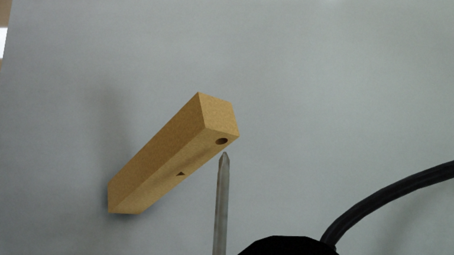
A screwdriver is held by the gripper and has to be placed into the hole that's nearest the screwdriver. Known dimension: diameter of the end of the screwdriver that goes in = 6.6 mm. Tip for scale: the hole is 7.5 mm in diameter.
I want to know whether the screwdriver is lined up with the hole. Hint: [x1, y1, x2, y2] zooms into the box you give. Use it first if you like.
[180, 110, 280, 210]
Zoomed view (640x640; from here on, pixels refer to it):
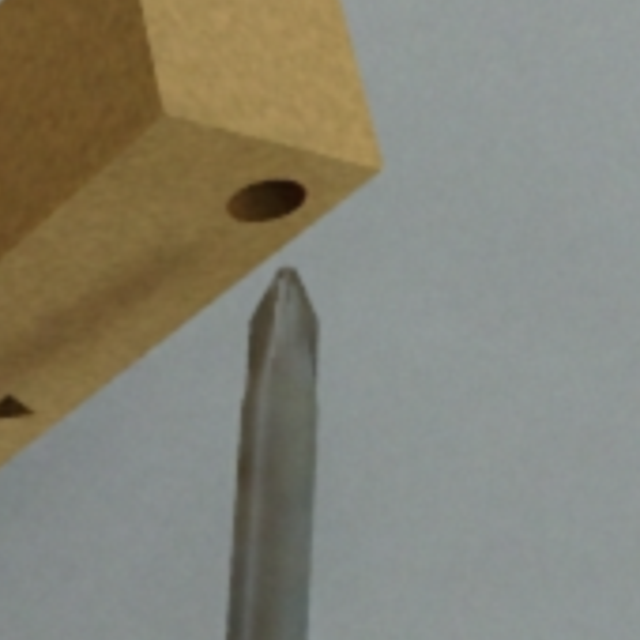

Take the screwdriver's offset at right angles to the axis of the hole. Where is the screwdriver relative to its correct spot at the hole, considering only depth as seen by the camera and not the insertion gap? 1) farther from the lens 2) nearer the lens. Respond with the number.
2

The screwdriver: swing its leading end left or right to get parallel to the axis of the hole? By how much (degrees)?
15 degrees left

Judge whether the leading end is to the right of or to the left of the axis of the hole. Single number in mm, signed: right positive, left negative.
0.4

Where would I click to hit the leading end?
(287, 270)

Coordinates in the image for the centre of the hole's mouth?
(266, 201)

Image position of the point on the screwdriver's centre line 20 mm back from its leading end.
(275, 486)

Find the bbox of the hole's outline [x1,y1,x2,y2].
[226, 179, 307, 222]

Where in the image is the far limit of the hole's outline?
(271, 220)

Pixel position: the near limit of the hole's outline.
(262, 181)

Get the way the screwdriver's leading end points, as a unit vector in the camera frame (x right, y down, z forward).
[0.05, -0.86, 0.50]

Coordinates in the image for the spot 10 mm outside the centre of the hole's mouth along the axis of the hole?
(288, 297)

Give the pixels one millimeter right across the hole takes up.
11.0

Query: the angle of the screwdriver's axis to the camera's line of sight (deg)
64

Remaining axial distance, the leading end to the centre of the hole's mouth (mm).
8.4 mm

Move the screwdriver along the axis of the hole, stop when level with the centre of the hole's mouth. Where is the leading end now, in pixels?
(269, 190)

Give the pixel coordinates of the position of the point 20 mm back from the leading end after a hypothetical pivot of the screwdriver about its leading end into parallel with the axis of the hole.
(335, 479)

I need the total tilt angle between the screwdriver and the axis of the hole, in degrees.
15
